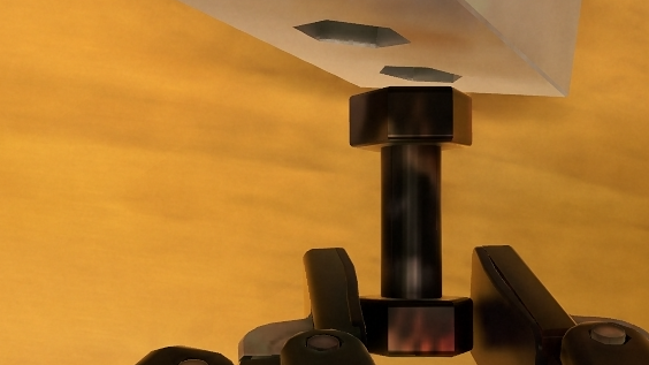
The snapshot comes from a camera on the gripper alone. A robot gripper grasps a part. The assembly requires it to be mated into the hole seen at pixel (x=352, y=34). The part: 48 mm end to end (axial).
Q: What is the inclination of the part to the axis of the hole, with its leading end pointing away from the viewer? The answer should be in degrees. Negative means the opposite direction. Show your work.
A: If it were straight, the part would be seen about 81° from end-on
It's seen about 81° from end-on
Its rear end leans 81 - 81 = 0°
Answer: 0

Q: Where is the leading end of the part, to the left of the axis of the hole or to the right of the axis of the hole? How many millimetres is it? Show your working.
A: Leading end at (410, 91), hole at (352, 34)
Gap along the axis ≈ 10.6 mm
Pushed straight in, it lands at (418, 35)
Its miss has a component of 65.3 px to the right
Scale that way ≈ 5.29 px/mm
Offset = 65.3 / 5.29 = 12.3 mm
Answer: right, 12.3 mm

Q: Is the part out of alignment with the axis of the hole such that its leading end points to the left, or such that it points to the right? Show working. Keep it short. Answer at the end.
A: Leading end at (410, 91)
30 mm back along its center line: (411, 252)
If it were straight, that would be at (388, 251)
The difference has a component of 22.2 px to the right
At about 5.46 px/mm, that's 22.2 / 5.46 = 4.1 mm
Its rear end leans asin(4.1 / 30) = 8° that way, so its leading end points to the left
Answer: left

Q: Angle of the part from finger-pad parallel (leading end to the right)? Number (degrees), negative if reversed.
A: 2

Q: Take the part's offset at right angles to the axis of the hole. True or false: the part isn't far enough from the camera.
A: True

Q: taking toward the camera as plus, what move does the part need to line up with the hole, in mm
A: -5.9 mm
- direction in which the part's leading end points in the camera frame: [0.00, -1.00, 0.03]
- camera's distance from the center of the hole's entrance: 18.0 cm
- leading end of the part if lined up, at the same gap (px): (344, 88)
